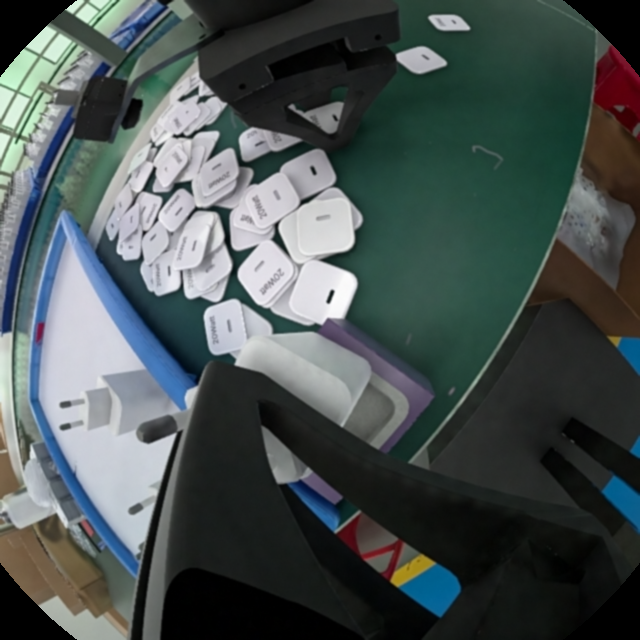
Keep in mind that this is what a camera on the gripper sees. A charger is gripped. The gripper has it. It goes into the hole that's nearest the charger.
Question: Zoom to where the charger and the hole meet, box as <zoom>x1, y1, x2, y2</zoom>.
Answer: <zoom>240, 260, 510, 530</zoom>
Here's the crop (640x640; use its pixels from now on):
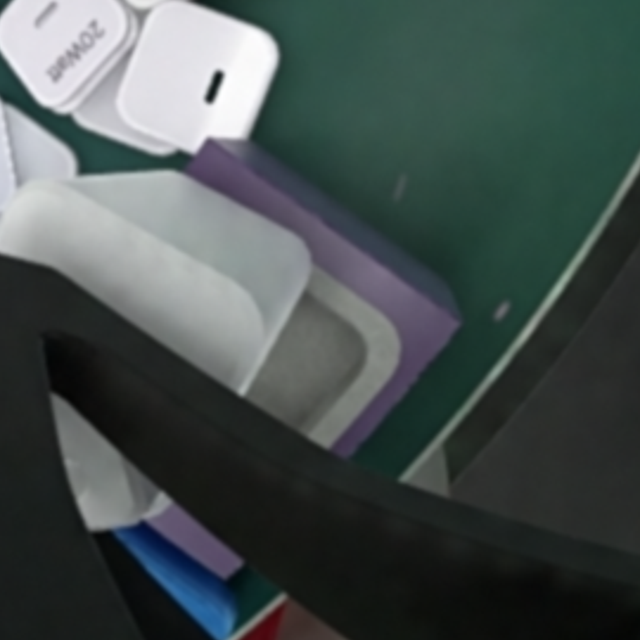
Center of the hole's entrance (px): (241, 363)
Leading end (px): (194, 287)
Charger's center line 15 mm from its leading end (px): (166, 305)
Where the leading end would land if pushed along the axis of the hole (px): (198, 284)
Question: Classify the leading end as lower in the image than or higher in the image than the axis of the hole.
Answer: Higher
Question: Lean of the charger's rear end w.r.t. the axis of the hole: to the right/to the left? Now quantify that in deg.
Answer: 0 deg
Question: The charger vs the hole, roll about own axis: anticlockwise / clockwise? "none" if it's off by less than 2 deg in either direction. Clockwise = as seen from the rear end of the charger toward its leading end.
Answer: Anticlockwise
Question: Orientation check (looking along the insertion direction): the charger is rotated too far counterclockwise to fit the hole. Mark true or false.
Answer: True
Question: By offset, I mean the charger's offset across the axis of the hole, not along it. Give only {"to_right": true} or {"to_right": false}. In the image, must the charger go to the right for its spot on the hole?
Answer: {"to_right": true}
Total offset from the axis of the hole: 16 mm
